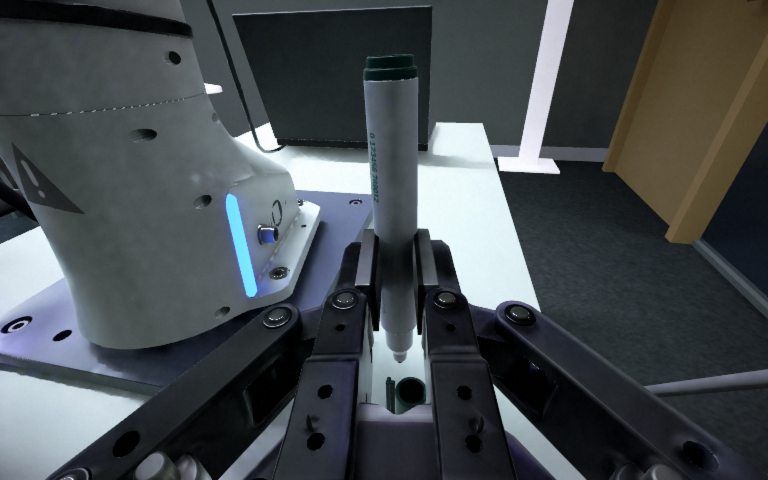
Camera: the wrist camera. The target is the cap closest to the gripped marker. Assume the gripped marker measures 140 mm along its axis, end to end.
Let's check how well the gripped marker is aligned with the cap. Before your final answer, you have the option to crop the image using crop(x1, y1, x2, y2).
crop(350, 330, 450, 430)
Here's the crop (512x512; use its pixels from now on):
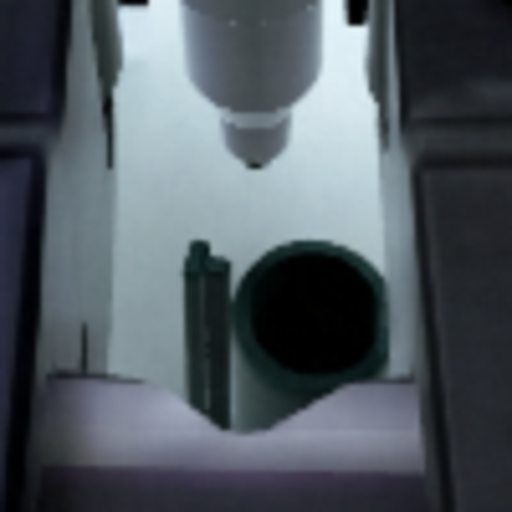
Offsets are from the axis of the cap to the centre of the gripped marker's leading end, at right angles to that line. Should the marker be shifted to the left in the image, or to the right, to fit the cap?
It should be shifted to the right.
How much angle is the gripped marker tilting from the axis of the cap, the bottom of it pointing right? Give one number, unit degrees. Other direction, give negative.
0.8
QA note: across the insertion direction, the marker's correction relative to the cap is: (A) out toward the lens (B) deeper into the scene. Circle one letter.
A
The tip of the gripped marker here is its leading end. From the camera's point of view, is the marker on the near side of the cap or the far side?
The far side.
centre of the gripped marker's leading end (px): (256, 160)
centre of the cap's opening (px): (314, 312)
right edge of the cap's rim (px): (381, 314)
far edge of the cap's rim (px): (313, 252)
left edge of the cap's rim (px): (248, 310)
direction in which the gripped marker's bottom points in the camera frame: [0.05, 0.85, 0.52]
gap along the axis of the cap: 16.5 mm
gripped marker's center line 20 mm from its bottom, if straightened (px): (255, 27)
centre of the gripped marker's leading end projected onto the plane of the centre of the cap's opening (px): (257, 258)
